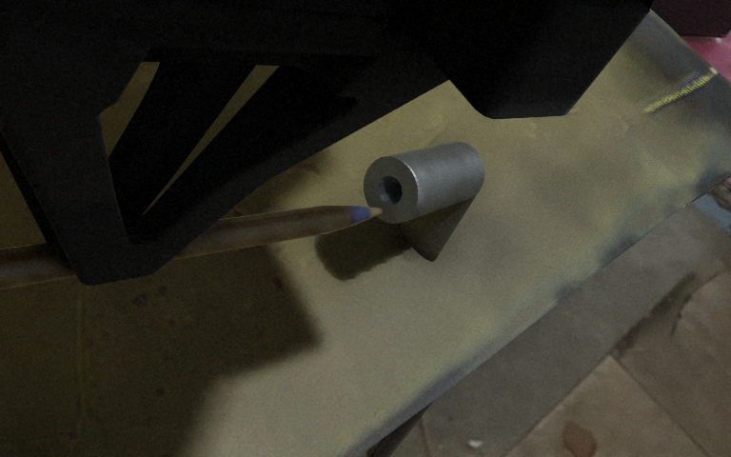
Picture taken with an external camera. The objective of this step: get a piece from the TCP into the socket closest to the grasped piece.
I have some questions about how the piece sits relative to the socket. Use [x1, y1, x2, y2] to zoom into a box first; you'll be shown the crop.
[270, 120, 430, 280]
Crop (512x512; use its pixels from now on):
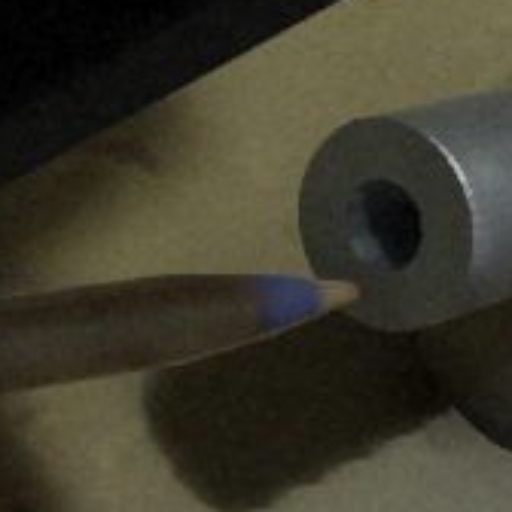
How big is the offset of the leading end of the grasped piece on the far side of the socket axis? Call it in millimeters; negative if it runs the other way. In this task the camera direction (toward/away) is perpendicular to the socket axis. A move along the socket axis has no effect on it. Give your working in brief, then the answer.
Leading end at x=351, y=291, socket at x=382, y=225
Gap along the axis ≈ 4.2 mm
Pushed straight in, it lands at x=381, y=282
Its miss has a component of 17.8 px away from the camera
Scale that way ≈ 9.35 px/mm
Offset = 17.8 / 9.35 = 1.9 mm
=> +1.9
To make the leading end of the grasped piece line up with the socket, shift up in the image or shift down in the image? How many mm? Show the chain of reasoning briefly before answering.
Leading end at x=351, y=291, socket at x=382, y=225
Gap along the axis ≈ 4.2 mm
Pushed straight in, it lands at x=381, y=282
Its miss has a component of 54.0 px down in the image
Scale that way ≈ 11.83 px/mm
Offset = 54.0 / 11.83 = 4.6 mm
=> 4.6 mm up
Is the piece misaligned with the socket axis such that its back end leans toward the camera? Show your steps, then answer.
Leading end at x=351, y=291
30 mm back along its center line: x=59, y=336
If it were straight, that would be at x=104, y=369
The difference has a component of 38.0 px away from the camera
At about 9.46 px/mm, that's 38.0 / 9.46 = 4.0 mm
Its back end leans asin(4.0 / 30) = 8° that way, so its leading end points toward the camera
=> No
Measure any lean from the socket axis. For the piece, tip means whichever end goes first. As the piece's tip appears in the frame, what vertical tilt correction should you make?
Tip tilted up
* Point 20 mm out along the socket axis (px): x=230, y=268
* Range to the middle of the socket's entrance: 18.0 cm
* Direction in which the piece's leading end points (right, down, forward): [0.74, -0.13, 0.66]
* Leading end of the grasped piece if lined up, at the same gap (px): x=353, y=234
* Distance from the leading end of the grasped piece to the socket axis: 4.9 mm
